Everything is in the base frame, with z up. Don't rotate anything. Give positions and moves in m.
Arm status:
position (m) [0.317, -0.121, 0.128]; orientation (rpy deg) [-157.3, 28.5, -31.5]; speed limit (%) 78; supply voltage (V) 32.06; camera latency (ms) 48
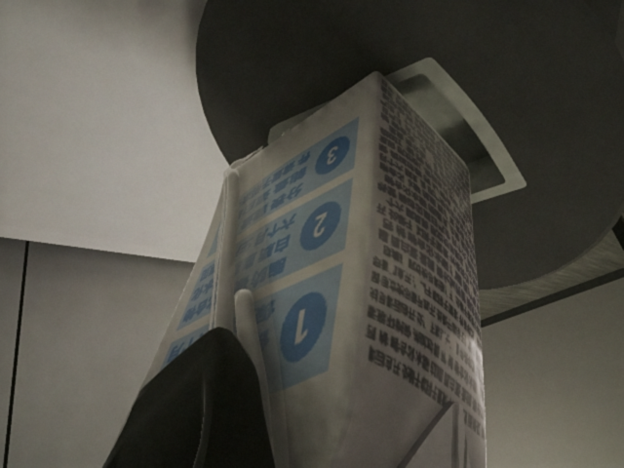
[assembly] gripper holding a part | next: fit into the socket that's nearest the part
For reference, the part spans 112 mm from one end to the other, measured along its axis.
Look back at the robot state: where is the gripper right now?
[0.317, -0.121, 0.128]
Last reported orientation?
[-157.3, 28.5, -31.5]
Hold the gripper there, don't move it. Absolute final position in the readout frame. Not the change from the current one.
[0.317, -0.121, 0.128]
